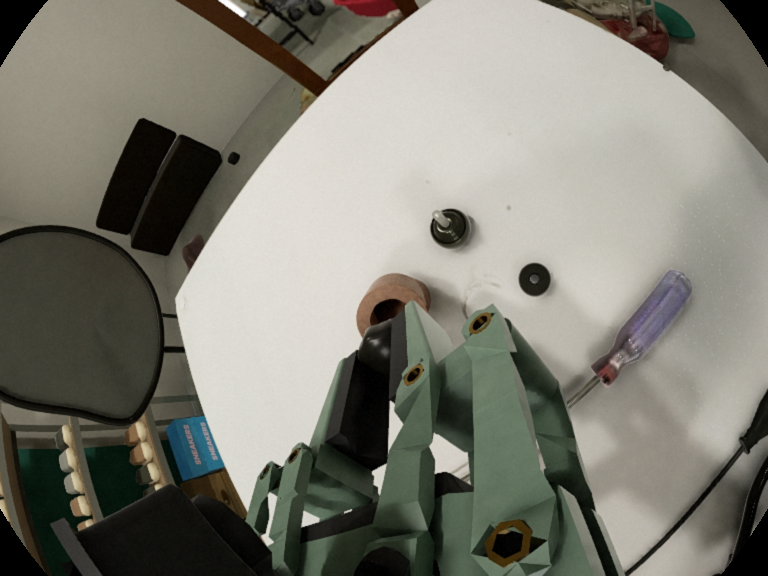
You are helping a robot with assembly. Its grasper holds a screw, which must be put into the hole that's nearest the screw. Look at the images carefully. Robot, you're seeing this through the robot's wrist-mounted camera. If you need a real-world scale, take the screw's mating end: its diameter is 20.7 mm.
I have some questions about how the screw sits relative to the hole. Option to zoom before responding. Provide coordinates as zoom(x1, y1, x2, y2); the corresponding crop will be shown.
zoom(350, 270, 450, 370)
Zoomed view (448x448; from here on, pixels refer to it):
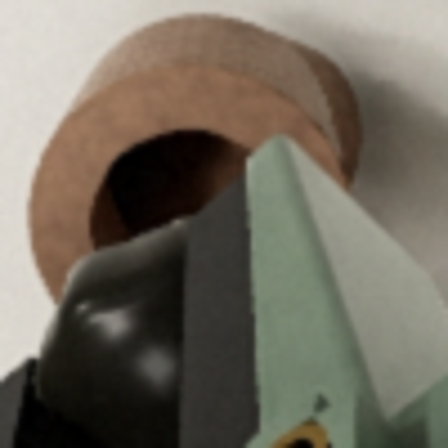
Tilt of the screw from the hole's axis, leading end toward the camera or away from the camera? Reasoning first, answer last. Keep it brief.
If it were straight, the screw would be seen about 18° from end-on
It's seen about 26° from end-on
Its rear end leans 26 - 18 = 8° away from the camera, so its leading end points toward the camera
Answer: toward
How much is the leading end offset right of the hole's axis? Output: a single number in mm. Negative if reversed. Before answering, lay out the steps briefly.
Leading end at x=190, y=238, hole at x=189, y=226
Gap along the axis ≈ 4.1 mm
Pushed straight in, it lands at x=191, y=228
Its miss has a component of 2.3 px right
Scale that way ≈ 8.56 px/mm
Offset = 2.3 / 8.56 = 0.3 mm
Answer: 0.3
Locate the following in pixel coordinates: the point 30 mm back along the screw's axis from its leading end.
x=177, y=378
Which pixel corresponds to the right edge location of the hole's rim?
x=289, y=241
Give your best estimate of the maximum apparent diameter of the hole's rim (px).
202 px
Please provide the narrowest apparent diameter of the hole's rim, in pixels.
189 px
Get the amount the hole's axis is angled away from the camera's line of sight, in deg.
18°
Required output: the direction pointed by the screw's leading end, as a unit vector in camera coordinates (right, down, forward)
[0.07, -0.34, 0.94]
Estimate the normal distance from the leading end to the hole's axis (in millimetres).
0.3 mm
